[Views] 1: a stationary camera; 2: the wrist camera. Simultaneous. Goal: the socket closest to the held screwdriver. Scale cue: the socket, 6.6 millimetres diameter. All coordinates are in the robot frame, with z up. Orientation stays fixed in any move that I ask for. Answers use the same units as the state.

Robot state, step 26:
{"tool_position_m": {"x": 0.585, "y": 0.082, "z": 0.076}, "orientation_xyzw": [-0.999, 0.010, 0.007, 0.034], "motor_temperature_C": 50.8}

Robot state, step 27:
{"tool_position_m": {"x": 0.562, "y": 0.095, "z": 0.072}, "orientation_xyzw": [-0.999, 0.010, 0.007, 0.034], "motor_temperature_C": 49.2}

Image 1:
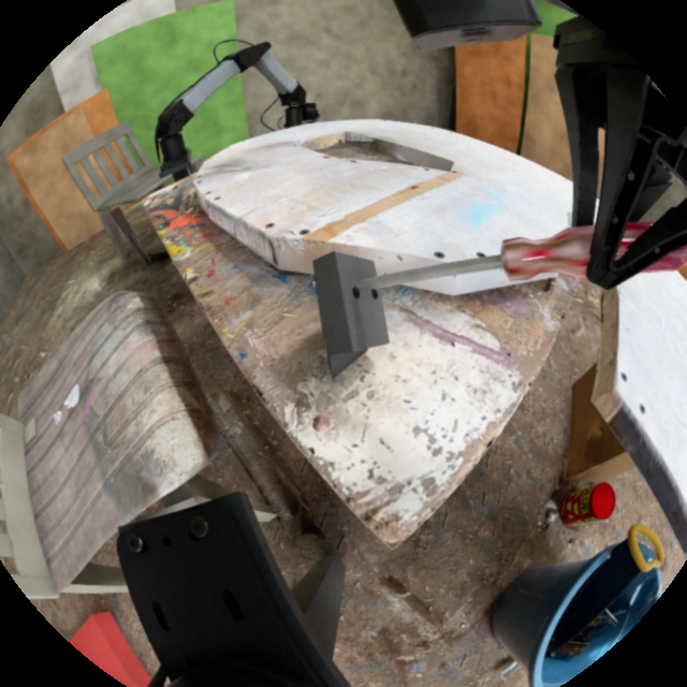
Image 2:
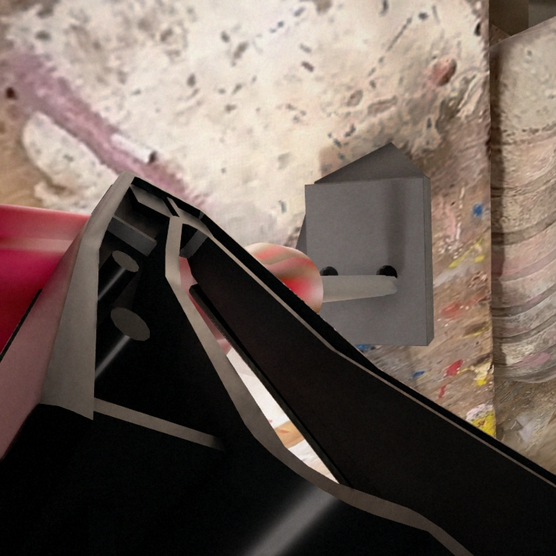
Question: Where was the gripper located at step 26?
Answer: {"x": 0.585, "y": 0.082, "z": 0.076}
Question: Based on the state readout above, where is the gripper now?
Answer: {"x": 0.562, "y": 0.095, "z": 0.072}
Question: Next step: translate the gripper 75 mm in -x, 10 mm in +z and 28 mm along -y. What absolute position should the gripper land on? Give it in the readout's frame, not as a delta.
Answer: {"x": 0.487, "y": 0.067, "z": 0.082}
